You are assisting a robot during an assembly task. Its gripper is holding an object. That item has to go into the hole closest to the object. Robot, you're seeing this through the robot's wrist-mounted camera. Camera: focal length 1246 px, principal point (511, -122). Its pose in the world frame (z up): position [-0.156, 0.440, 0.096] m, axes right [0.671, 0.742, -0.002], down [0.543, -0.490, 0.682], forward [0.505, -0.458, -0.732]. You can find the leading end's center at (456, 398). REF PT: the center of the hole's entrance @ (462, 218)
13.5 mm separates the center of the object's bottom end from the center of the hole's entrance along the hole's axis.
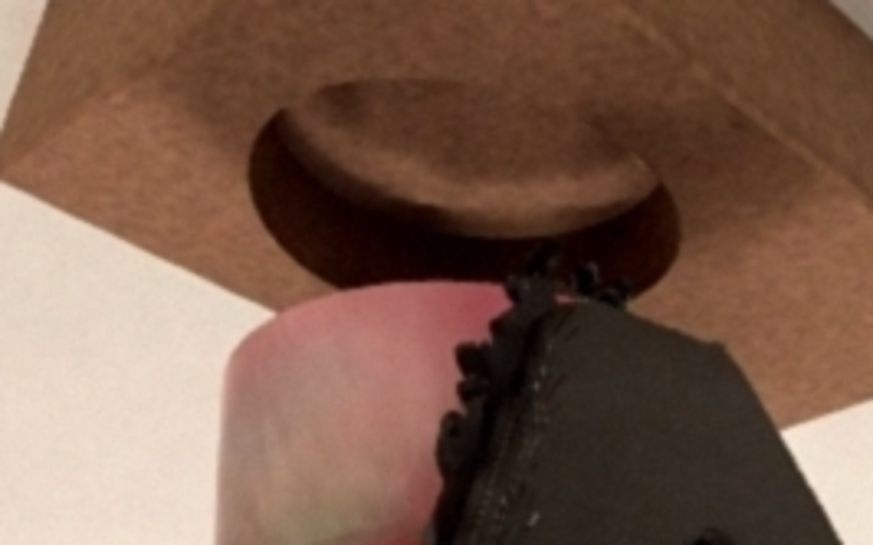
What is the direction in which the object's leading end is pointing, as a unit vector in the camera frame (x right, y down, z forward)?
[-0.13, -0.68, 0.72]

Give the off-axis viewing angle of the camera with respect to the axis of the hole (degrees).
58 degrees

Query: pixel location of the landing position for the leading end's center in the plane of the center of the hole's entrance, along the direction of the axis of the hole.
(462, 221)

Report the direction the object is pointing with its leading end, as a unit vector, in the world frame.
[-0.10, -0.09, -0.99]

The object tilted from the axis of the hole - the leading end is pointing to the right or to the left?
Left

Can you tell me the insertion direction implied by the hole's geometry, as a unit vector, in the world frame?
[0.00, 0.00, -1.00]

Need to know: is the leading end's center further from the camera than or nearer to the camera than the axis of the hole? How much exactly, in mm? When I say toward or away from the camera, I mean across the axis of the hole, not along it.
Further, 0.4 mm

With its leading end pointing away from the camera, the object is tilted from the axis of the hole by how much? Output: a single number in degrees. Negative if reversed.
0

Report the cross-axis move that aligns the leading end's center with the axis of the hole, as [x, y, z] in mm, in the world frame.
[-0.3, 0.3, 0.0]

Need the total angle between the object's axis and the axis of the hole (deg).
8 degrees
